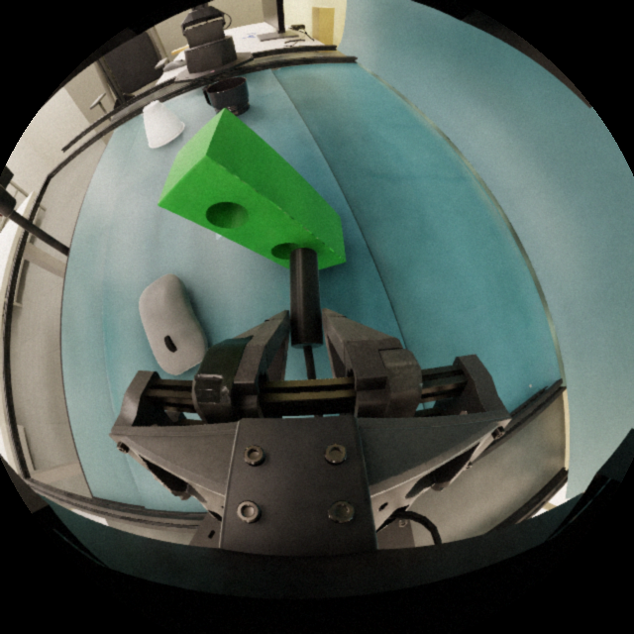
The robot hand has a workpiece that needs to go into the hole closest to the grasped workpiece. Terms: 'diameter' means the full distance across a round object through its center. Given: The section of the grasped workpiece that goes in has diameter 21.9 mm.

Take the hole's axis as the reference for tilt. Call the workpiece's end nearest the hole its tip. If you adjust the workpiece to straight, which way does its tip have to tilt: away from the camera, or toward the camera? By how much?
Toward the camera, 5.2 degrees
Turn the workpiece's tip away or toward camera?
toward
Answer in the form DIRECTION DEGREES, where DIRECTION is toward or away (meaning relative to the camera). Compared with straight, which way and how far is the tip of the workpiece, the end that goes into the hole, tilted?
away 5.2
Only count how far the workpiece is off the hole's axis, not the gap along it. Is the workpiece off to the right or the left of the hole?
It's off to the right.
